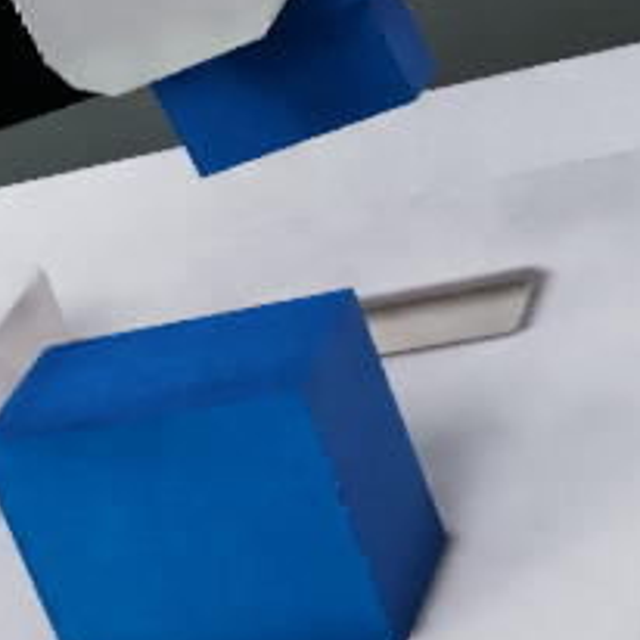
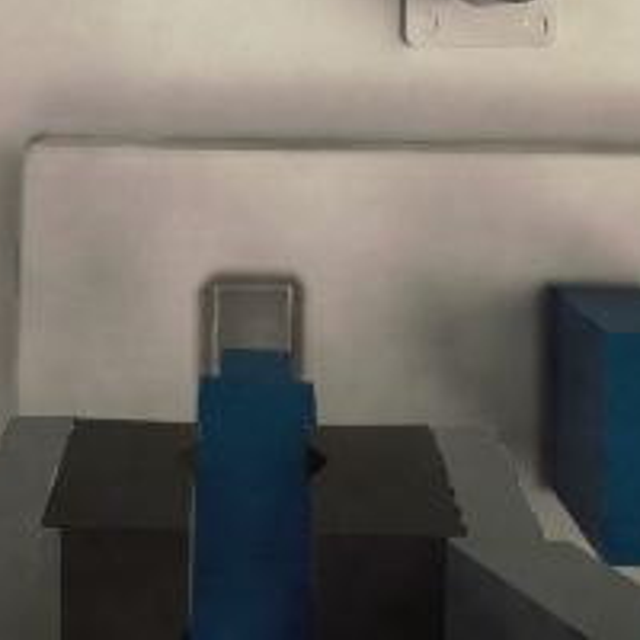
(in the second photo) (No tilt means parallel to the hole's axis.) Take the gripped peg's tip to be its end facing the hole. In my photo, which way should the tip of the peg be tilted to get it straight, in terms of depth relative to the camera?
Away from the camera
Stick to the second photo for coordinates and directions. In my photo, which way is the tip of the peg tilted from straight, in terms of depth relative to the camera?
Toward the camera
